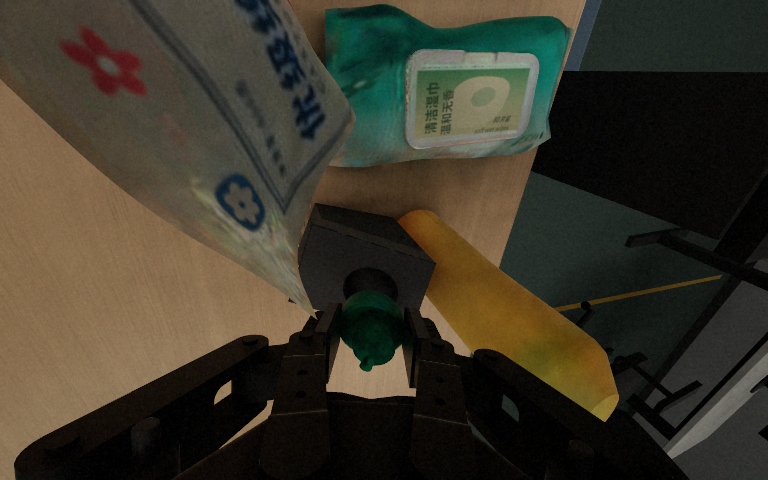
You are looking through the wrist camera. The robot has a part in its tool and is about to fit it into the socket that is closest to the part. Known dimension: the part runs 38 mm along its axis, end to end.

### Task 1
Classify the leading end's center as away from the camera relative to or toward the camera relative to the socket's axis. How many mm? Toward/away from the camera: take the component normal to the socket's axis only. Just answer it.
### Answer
away, 4.1 mm
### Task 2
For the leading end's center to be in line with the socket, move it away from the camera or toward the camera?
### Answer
toward
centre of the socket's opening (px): [370, 290]
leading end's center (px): [372, 315]
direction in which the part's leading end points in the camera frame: [-0.05, -0.15, 0.99]
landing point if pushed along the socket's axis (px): [372, 296]
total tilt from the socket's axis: 0°
